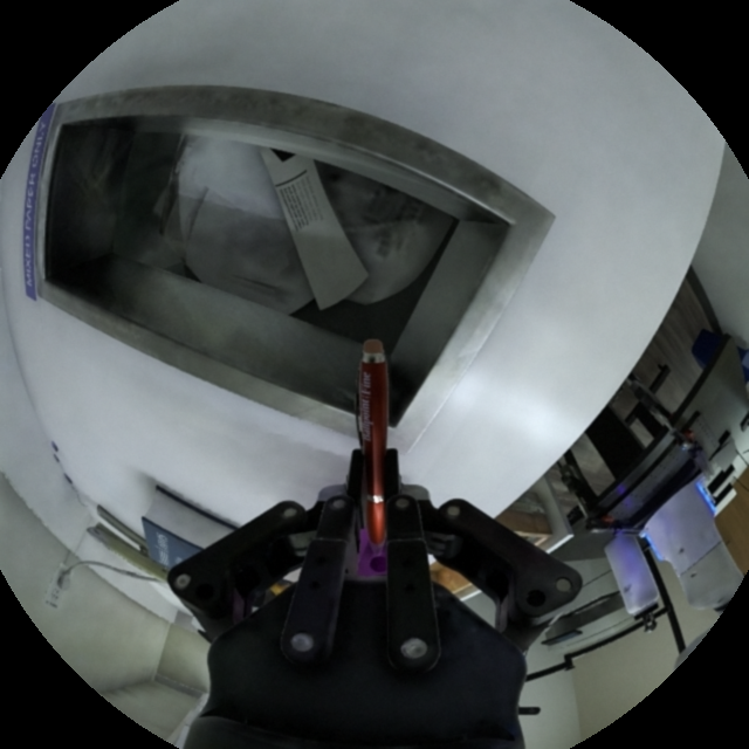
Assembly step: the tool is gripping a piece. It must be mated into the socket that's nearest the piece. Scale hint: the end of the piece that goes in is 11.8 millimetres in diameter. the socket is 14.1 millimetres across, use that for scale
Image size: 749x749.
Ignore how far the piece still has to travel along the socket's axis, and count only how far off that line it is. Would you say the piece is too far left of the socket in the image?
Yes
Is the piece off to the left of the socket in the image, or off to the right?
It's off to the left.
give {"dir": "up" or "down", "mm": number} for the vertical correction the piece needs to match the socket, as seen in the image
{"dir": "down", "mm": 6}
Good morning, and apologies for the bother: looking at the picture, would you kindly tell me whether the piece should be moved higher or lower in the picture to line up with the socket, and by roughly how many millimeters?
Lower, by 6 mm
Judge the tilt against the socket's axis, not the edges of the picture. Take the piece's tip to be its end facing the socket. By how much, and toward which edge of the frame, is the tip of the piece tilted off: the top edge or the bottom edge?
28° toward the bottom edge
